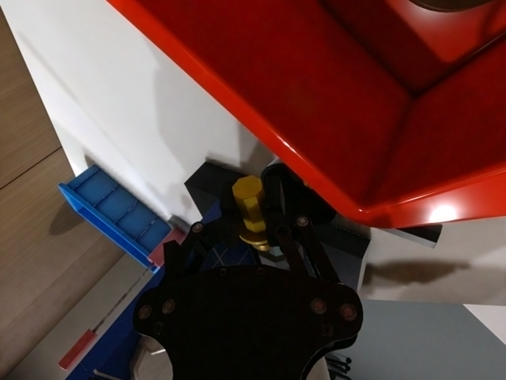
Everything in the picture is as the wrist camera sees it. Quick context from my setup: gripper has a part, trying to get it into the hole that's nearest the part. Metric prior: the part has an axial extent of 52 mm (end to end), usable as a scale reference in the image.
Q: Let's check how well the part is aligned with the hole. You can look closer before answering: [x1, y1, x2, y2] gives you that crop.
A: [210, 140, 340, 270]
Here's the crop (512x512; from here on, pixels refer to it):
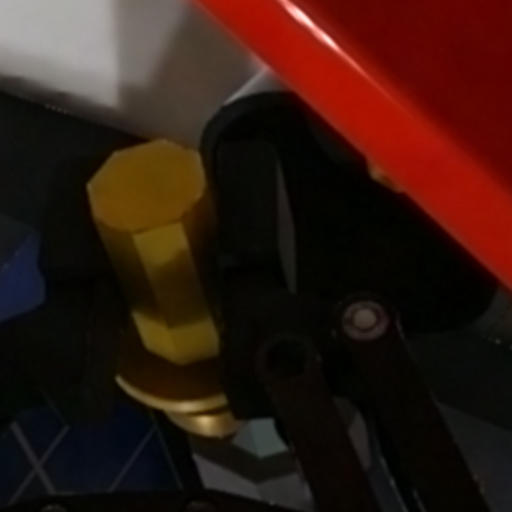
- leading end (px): (218,395)
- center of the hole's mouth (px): (267,398)
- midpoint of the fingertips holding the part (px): (175,201)
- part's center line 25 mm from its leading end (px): (188,306)
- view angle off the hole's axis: 33 degrees
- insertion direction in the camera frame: [0.20, 0.67, 0.72]
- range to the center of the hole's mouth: 18.7 cm
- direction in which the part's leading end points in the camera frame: [0.21, 0.65, 0.73]
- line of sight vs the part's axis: 33 degrees
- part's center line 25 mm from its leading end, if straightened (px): (190,304)
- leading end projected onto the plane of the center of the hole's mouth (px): (224,416)
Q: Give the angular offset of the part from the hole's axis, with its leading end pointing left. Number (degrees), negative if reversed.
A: -1
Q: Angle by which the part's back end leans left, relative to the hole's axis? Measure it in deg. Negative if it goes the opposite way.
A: 1
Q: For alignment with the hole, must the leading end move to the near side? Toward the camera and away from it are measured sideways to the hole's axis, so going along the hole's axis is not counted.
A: no
